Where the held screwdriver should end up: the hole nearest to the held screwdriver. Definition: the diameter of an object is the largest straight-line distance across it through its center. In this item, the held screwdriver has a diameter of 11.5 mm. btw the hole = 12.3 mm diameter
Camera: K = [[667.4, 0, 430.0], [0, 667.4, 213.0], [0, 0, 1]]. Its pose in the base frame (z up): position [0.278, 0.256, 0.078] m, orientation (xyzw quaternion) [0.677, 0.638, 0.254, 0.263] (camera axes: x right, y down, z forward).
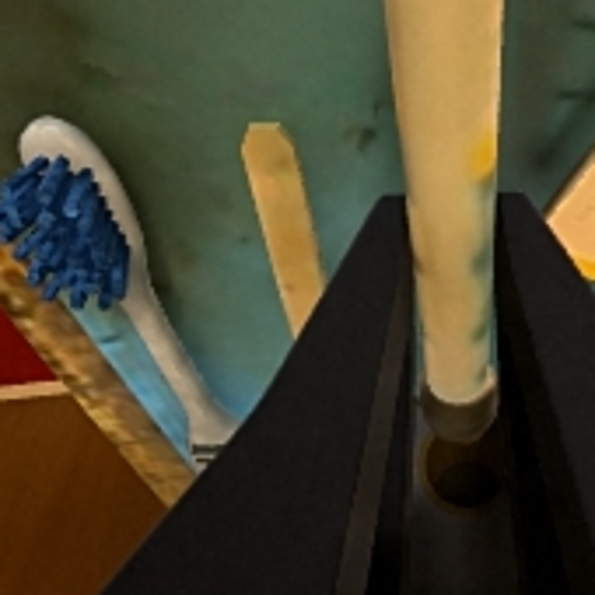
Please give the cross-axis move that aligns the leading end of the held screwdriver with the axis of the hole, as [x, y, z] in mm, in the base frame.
[1.4, 0.7, 6.0]
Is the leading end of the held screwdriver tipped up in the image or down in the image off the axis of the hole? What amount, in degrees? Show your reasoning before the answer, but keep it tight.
Leading end at (458, 415)
50 mm back along its center line: (449, 197)
If it were straight, that would be at (449, 244)
The difference has a component of 49.5 px up in the image
At about 9.1 px/mm, that's 49.5 / 9.1 = 5.4 mm
Its back end leans asin(5.4 / 50) = 6° that way, so its leading end points down in the image
Answer: Down, 6°
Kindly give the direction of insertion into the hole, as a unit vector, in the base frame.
[0.97, 0.00, -0.23]
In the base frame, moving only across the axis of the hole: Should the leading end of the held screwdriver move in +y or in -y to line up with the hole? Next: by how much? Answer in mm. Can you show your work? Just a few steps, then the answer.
Move right ≈ 0.9 mm, along [0.00, 1.00, 0.02]
Move down in the image ≈ 6.1 mm, along [0.23, -0.02, 0.97]
y: 0.9 × 1.0 + 6.1 × -0.02 = 0.8 mm
Answer: +y, 0.8 mm
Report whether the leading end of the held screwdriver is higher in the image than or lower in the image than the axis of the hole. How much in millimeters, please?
Higher, 6.1 mm
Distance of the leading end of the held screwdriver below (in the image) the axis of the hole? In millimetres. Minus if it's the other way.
-6.1
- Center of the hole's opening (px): (465, 463)
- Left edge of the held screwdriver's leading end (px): (426, 416)
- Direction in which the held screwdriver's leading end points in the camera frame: [0.05, 0.64, 0.76]
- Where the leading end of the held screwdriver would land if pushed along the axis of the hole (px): (459, 423)
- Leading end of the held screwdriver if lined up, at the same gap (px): (465, 457)
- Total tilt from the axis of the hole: 6°
